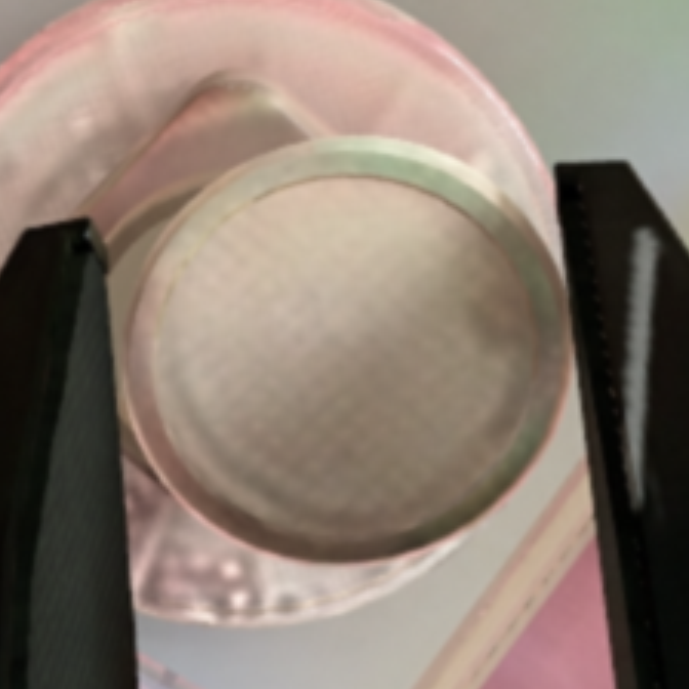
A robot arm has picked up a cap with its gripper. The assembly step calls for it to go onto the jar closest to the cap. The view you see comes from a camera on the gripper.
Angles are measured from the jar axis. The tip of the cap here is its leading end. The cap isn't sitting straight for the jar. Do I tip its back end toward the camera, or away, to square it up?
Away
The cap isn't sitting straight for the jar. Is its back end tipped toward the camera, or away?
Toward
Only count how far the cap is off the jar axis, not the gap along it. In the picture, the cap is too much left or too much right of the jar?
Too much right
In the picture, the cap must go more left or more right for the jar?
More left
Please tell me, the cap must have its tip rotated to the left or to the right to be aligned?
To the left.
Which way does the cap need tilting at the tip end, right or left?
Left
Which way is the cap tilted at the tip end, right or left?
Right
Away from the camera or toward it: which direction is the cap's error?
Toward the camera.
